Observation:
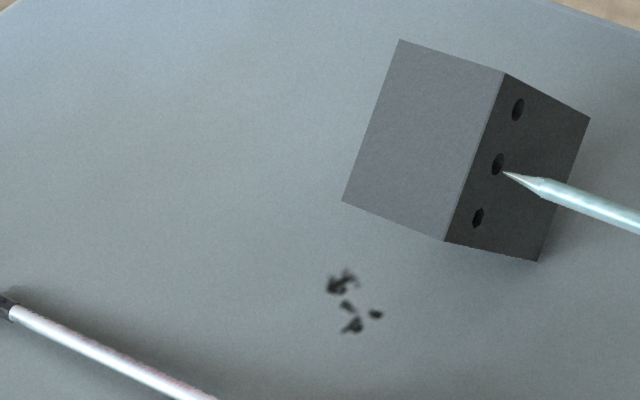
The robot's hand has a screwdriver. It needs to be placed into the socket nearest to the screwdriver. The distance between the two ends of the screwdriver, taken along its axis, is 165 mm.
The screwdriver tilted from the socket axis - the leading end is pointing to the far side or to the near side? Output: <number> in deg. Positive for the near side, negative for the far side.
-4.7

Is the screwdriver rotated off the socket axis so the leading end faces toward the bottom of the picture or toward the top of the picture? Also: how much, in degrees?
0.7° up

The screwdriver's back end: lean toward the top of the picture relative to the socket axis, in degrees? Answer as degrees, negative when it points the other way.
-0.7
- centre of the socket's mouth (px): [497, 164]
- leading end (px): [507, 173]
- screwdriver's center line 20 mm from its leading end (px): [568, 196]
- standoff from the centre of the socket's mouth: 3.4 mm
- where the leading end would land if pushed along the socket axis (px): [496, 169]
